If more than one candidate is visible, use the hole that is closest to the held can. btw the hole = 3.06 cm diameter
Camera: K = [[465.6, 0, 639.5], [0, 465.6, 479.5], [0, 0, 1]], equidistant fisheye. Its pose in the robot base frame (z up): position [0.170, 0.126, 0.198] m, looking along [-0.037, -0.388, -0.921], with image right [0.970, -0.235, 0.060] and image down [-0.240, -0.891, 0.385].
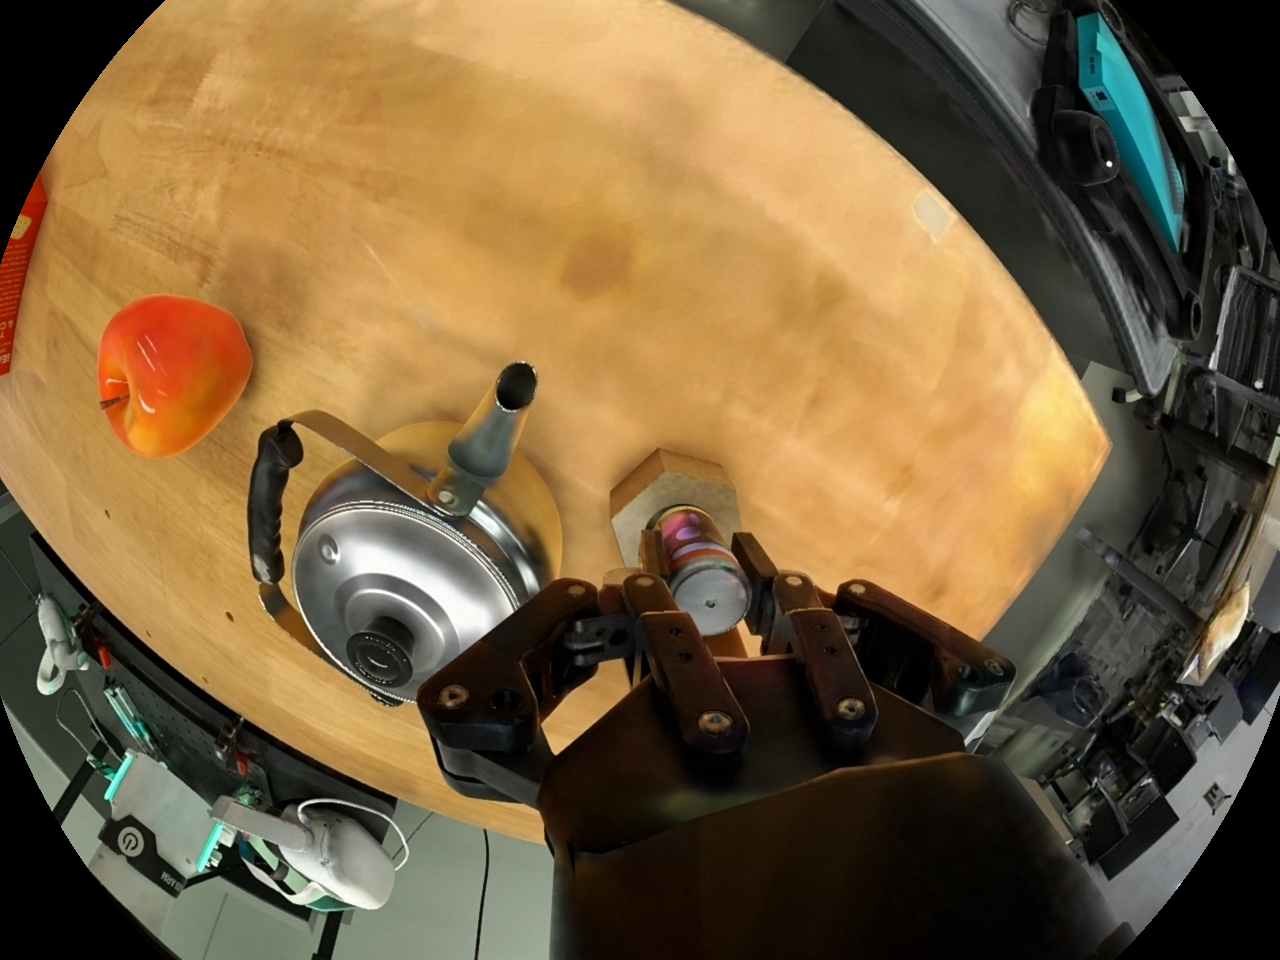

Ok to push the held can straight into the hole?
Not yet. Tilt the held can's rear end 7 deg away from the viewer, pivoting on its leading end. Move the held can 2 mm to the left. Then push it straight in.
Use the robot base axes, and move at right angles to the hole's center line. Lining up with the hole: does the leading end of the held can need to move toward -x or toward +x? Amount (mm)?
2 mm -x
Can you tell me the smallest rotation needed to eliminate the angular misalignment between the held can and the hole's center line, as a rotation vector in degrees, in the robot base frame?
[7, 0, 0]
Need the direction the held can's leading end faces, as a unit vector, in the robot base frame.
[0.00, -0.12, -0.99]
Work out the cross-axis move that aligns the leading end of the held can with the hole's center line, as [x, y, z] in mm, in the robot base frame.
[-1.6, -0.5, 0.0]
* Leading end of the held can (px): (684, 535)
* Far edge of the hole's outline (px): (688, 564)
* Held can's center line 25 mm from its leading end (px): (692, 561)
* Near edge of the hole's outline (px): (671, 504)
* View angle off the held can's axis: 24 deg
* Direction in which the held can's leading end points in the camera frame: [-0.03, -0.28, 0.96]
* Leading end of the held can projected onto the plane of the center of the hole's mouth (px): (683, 533)
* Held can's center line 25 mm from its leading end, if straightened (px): (693, 568)
